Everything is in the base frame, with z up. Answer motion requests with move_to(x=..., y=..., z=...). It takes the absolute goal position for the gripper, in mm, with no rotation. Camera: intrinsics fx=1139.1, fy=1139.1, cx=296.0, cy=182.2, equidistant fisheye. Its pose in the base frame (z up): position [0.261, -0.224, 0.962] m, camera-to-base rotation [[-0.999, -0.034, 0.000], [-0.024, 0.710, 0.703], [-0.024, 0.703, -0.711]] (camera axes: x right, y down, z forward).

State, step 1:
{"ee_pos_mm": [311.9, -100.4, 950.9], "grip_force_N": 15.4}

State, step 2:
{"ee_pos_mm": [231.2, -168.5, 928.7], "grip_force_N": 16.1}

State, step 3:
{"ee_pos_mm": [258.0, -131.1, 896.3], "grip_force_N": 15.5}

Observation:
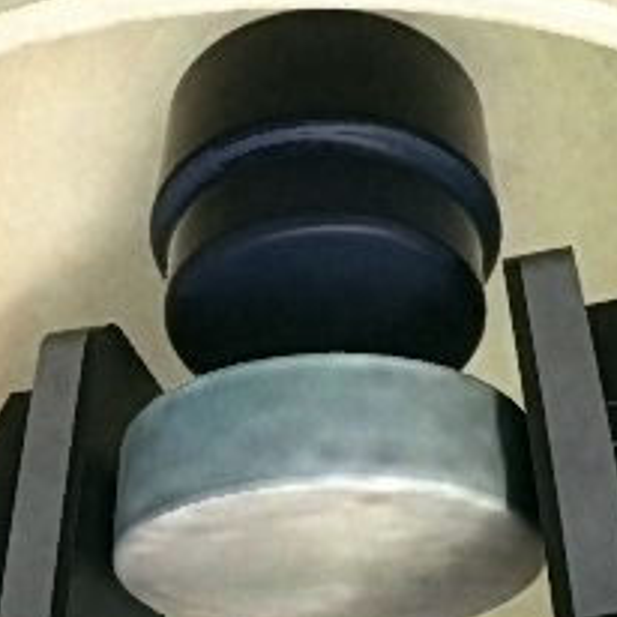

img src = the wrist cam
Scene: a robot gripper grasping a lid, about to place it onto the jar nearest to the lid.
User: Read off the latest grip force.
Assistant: 15.5 N
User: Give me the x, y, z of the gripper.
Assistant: [258.0, -131.1, 896.3]
